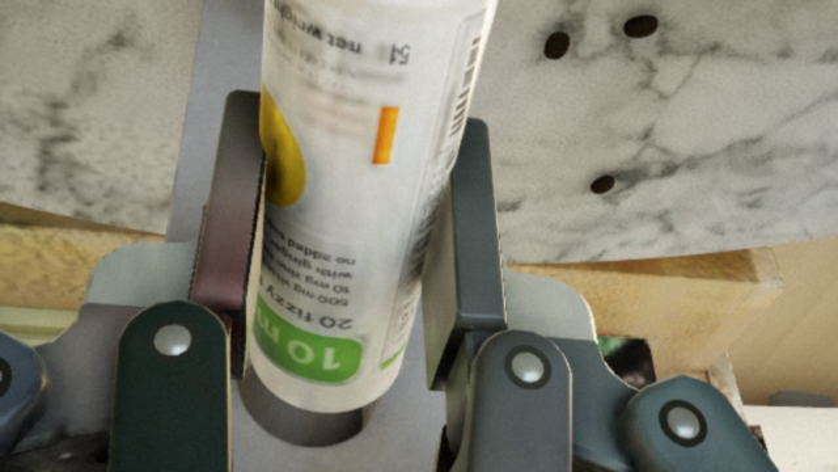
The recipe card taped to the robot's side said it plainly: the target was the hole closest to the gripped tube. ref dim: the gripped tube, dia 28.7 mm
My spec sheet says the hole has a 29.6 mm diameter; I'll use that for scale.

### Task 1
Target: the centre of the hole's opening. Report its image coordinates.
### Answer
(311, 377)
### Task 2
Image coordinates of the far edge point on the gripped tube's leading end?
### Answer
(350, 292)
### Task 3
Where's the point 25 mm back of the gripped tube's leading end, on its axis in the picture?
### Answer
(340, 258)
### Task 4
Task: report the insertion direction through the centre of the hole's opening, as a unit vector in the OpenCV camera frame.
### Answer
[-0.29, 0.58, 0.76]
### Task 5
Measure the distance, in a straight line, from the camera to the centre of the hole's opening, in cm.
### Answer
17.1 cm
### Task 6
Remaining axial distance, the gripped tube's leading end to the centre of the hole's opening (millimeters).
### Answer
14.2 mm
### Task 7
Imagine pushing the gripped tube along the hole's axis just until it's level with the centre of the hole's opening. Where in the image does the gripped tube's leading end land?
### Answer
(312, 380)
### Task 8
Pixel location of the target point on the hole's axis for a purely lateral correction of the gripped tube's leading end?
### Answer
(325, 343)
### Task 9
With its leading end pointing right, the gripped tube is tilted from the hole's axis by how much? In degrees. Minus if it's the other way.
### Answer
+8
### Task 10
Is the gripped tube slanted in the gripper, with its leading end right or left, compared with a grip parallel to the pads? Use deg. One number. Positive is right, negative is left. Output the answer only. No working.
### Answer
+1
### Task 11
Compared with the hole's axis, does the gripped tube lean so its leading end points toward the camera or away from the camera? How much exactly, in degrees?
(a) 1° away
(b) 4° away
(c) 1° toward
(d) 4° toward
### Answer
d
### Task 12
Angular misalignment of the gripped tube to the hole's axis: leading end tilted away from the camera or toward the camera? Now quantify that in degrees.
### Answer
4° toward
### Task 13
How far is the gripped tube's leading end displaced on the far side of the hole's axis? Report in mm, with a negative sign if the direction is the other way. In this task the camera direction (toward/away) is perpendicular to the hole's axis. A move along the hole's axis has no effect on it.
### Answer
-0.6
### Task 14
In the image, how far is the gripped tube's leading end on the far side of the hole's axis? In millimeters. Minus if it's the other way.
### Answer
-0.6
